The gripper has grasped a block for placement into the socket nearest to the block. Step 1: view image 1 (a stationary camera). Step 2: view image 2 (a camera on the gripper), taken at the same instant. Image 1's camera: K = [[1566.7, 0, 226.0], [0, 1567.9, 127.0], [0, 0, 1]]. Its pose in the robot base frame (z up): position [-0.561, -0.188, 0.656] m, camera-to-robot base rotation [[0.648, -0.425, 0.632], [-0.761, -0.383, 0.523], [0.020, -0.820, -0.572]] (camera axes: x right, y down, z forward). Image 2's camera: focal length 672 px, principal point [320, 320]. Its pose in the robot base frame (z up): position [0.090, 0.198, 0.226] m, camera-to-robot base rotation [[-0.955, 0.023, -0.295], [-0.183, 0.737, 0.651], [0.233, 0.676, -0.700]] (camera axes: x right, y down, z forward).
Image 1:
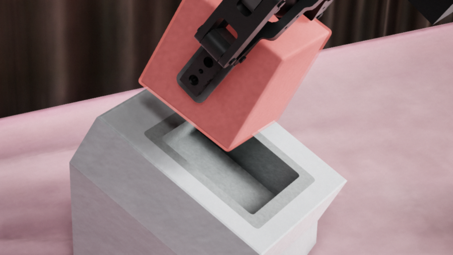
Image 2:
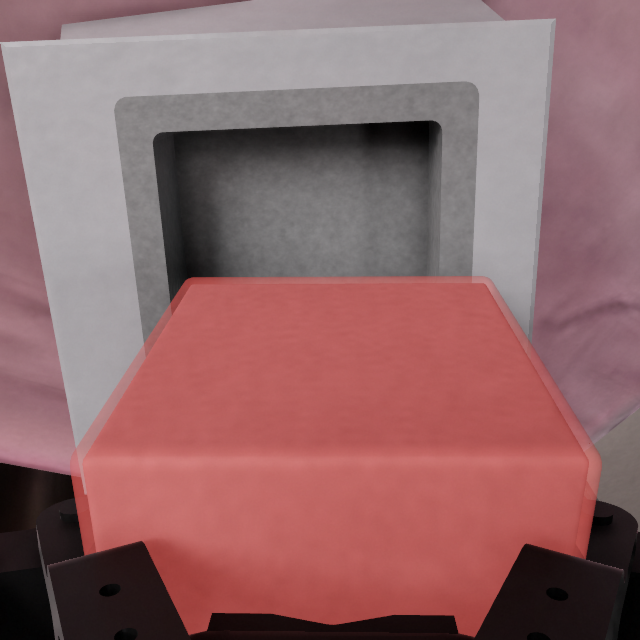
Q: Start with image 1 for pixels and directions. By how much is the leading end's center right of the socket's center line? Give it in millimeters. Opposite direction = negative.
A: -30.4
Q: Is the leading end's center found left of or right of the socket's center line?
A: Left
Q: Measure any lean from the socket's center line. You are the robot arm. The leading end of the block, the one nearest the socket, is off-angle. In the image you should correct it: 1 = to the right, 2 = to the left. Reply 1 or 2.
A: 2
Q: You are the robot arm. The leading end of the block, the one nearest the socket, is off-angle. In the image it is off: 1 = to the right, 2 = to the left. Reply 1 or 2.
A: 1
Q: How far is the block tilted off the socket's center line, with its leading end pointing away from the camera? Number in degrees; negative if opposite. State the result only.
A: -1
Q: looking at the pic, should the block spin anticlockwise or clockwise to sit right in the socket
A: anticlockwise
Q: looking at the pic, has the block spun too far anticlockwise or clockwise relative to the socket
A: clockwise
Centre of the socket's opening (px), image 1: [232, 157]
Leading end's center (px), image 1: [209, 102]
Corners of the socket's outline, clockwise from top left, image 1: [159, 137], [214, 103], [301, 175], [252, 215]
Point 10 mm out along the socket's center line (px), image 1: [240, 145]
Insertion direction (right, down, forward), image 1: [-0.48, 0.72, 0.50]
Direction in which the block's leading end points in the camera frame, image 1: [-0.45, 0.75, 0.48]
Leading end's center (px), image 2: [336, 409]
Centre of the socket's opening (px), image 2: [301, 268]
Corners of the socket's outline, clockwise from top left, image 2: [149, 131], [442, 120], [436, 387], [181, 395]
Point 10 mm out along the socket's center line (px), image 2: [300, 278]
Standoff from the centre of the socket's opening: 24.3 mm
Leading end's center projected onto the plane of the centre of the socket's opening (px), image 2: [335, 368]
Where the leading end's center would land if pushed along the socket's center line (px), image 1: [190, 130]
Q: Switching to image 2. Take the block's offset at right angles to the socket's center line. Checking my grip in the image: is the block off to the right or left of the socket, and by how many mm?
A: Right, 10.2 mm
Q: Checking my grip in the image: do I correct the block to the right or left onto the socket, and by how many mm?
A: Left, 10.2 mm
